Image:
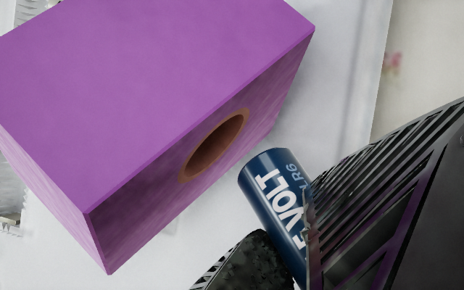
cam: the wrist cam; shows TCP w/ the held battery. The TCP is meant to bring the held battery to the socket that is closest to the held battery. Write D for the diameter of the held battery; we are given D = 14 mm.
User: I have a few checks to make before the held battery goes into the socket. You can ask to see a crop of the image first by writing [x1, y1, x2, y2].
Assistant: [170, 40, 420, 290]
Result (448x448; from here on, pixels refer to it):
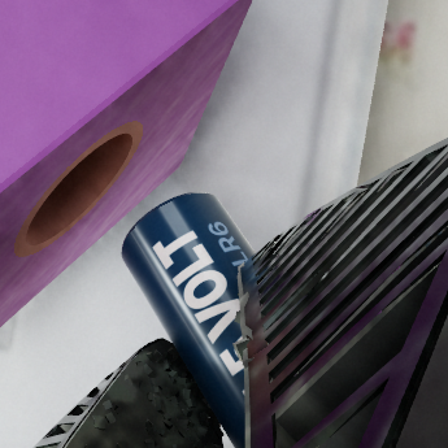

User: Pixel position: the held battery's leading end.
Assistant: [168, 226]

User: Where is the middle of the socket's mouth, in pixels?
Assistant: [80, 190]

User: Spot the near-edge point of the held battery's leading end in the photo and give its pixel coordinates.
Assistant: [152, 204]

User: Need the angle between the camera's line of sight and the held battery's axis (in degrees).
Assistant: 63 degrees

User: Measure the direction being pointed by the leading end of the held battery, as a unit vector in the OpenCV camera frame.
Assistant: [-0.45, -0.73, 0.51]

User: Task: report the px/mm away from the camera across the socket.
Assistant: 2.0

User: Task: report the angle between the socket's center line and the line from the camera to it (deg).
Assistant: 75 degrees

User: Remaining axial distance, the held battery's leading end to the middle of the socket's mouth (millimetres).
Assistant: 11 mm

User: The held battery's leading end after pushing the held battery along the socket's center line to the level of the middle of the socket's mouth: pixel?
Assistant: [107, 170]

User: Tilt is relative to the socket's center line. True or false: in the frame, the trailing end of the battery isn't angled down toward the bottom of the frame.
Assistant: False

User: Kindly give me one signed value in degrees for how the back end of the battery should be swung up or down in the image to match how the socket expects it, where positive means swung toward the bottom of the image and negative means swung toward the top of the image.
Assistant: -13°

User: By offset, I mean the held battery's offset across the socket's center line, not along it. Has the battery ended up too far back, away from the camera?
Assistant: Yes

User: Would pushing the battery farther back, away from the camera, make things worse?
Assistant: Yes

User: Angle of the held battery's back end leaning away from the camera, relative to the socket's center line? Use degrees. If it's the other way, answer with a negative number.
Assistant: -18

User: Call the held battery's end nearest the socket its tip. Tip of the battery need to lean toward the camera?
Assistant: Yes
